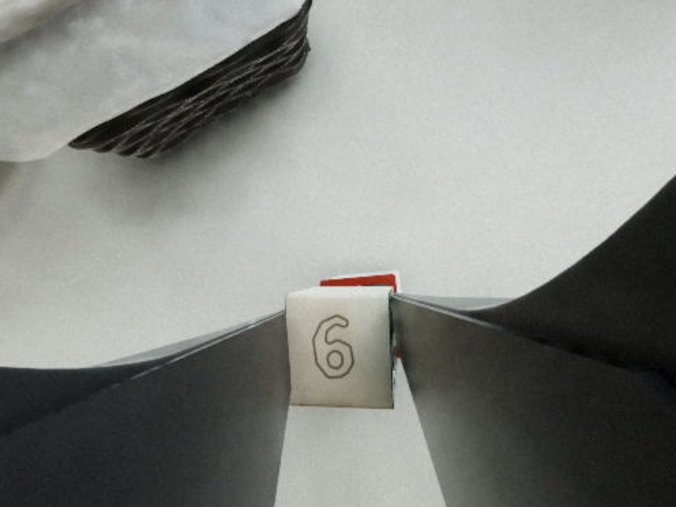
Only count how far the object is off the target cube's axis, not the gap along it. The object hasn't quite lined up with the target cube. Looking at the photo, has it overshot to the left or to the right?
It has overshot to the left.
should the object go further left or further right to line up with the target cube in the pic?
further right
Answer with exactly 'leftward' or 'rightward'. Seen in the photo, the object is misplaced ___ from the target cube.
leftward
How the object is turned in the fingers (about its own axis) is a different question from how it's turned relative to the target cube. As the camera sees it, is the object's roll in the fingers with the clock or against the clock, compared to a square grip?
with the clock
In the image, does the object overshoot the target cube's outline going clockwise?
Yes.
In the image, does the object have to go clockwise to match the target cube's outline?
No.
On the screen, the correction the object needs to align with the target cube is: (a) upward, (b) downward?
(a) upward
